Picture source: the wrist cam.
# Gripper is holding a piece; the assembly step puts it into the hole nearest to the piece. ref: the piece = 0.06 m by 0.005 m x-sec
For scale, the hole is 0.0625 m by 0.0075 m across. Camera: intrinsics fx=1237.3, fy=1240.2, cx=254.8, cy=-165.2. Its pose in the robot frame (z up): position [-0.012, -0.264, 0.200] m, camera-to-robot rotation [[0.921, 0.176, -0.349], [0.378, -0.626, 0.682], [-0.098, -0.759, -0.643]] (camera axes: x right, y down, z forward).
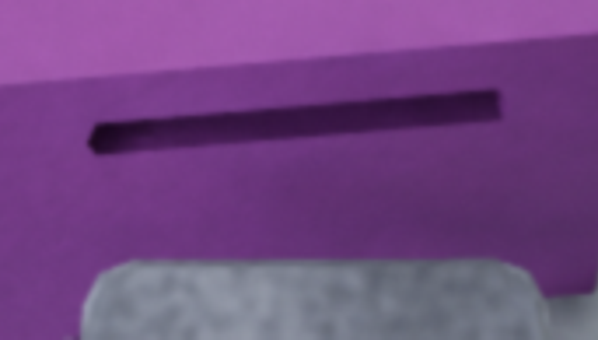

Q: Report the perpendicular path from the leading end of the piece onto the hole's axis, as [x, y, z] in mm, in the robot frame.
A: [0.0, 0.0, -0.1]
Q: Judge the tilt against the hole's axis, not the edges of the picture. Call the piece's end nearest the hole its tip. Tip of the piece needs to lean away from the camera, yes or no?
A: Yes
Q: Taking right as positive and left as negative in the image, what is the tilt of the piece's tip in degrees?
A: 5°
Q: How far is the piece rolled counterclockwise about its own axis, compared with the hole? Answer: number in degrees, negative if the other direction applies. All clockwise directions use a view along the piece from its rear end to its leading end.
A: -1
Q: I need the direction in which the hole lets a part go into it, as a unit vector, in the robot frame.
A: [-0.43, 0.90, 0.00]
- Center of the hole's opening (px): [298, 122]
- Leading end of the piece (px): [312, 259]
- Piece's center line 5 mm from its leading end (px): [313, 297]
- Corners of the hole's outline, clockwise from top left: [81, 125], [511, 87], [507, 119], [89, 155]
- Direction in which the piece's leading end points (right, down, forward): [0.01, -0.77, 0.63]
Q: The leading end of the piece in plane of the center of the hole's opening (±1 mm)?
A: No
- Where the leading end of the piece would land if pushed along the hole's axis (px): [298, 121]
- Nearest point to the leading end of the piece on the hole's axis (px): [312, 259]
